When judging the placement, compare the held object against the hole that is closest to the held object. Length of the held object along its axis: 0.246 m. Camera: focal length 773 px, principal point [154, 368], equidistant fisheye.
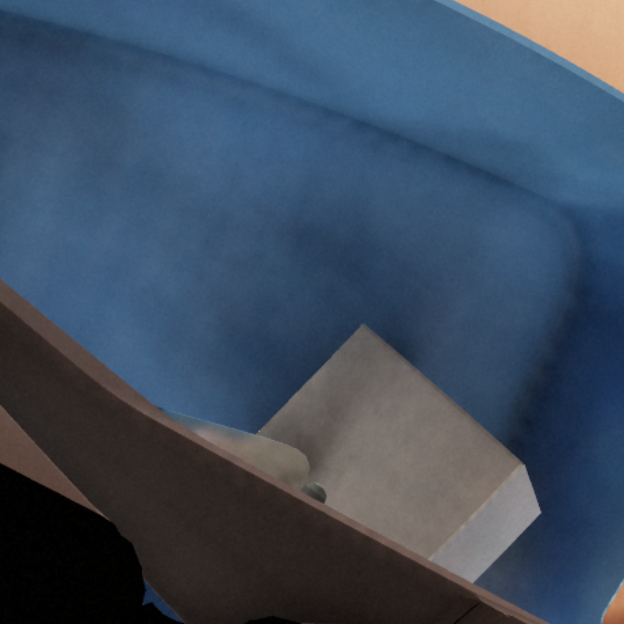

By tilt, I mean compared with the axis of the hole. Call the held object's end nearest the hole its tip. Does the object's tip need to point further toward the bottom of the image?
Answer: Yes

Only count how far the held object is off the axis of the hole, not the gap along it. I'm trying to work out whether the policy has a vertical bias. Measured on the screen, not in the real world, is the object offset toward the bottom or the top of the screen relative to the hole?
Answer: Top

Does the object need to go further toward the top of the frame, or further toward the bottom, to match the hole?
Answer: Further toward the bottom

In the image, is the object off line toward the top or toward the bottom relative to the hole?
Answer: Toward the top
